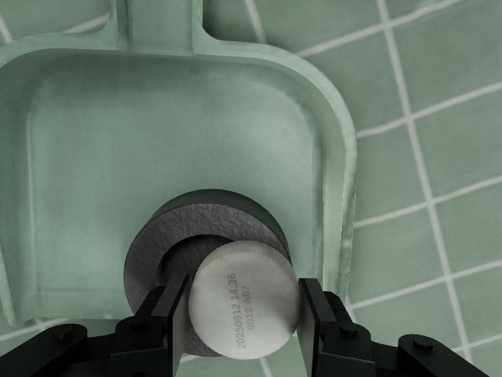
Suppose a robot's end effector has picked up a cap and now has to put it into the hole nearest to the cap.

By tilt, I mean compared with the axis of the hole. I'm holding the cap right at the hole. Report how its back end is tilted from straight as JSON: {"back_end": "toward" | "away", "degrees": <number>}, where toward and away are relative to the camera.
{"back_end": "toward", "degrees": 6}
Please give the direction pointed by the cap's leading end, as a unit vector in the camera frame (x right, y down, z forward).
[0.01, -0.15, 0.99]
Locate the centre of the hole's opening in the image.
[208, 284]
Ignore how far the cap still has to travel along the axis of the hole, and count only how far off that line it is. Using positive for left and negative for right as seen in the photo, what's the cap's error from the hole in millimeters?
-15.1 mm
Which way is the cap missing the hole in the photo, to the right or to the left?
It's missing it to the right.
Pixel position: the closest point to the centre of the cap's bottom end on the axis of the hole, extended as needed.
[207, 287]
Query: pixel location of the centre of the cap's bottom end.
[245, 290]
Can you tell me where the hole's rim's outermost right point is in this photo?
[261, 291]
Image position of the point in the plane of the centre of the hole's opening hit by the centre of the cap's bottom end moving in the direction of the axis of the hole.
[245, 287]
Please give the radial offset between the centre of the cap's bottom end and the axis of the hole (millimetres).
15.1
